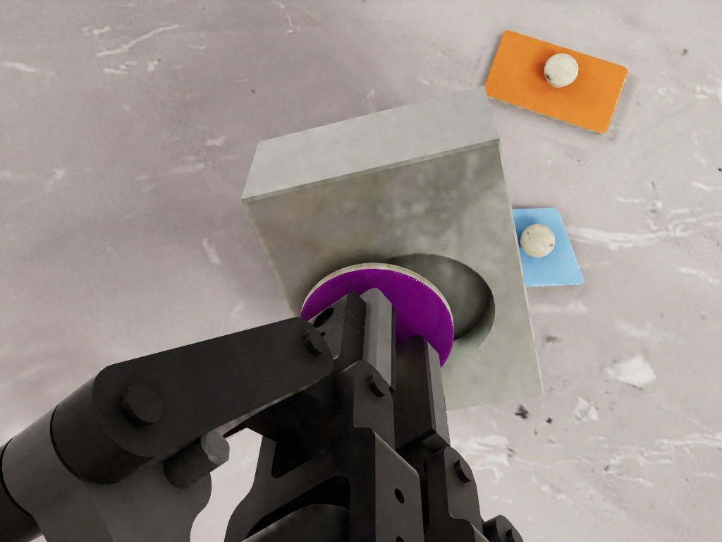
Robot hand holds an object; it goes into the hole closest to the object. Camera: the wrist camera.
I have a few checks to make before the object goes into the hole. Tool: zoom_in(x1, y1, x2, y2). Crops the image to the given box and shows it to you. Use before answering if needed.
zoom_in(180, 162, 560, 542)
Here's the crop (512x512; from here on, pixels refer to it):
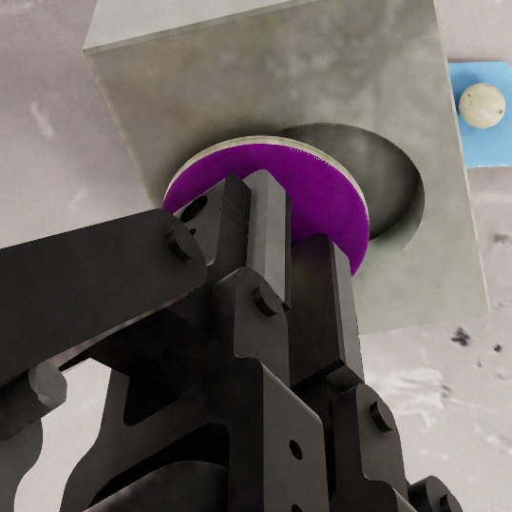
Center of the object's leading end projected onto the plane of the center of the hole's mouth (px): (264, 206)
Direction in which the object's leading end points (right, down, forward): [0.08, -0.52, 0.85]
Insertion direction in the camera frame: [0.02, -0.61, 0.79]
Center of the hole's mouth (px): (319, 206)
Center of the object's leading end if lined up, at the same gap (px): (320, 223)
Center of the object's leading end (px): (264, 222)
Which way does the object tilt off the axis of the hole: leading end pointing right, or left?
Right
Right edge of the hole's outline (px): (424, 204)
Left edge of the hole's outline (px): (215, 209)
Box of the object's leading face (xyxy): [163, 134, 368, 301]
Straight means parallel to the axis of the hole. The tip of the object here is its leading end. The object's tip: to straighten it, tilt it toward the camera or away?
Toward, by 6°.
